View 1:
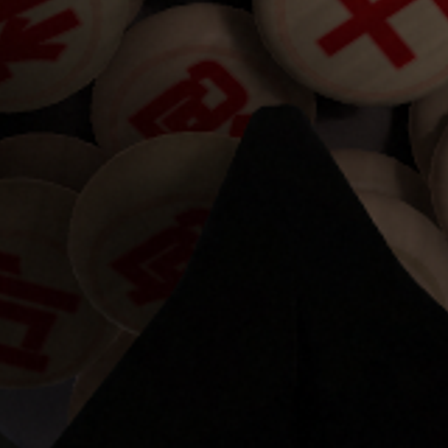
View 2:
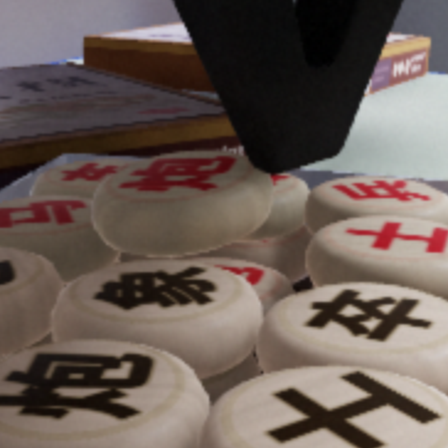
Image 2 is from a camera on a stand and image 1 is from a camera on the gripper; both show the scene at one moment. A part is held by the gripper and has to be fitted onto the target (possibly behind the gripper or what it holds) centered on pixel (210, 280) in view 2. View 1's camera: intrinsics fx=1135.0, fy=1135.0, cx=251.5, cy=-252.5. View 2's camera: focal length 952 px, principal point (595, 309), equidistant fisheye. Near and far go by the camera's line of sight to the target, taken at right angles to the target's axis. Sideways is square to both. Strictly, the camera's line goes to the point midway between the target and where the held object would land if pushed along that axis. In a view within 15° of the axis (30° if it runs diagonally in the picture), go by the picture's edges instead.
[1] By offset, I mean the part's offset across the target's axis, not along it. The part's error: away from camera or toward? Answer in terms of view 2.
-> Toward the camera.

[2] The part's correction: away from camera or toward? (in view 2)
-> Away from the camera.

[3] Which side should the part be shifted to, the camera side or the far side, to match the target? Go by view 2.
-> The far side, 1.9 mm.

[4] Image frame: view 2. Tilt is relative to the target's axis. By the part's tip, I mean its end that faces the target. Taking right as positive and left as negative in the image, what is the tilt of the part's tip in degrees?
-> 7°

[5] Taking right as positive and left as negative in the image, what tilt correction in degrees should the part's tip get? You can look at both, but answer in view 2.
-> -7°

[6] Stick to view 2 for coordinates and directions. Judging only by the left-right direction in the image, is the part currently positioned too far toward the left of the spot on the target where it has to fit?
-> Yes

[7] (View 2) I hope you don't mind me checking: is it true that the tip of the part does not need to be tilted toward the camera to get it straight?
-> No

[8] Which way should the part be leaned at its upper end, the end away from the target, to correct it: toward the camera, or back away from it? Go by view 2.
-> Back away from it

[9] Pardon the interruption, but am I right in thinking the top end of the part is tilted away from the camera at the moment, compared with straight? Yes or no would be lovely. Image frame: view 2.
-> No
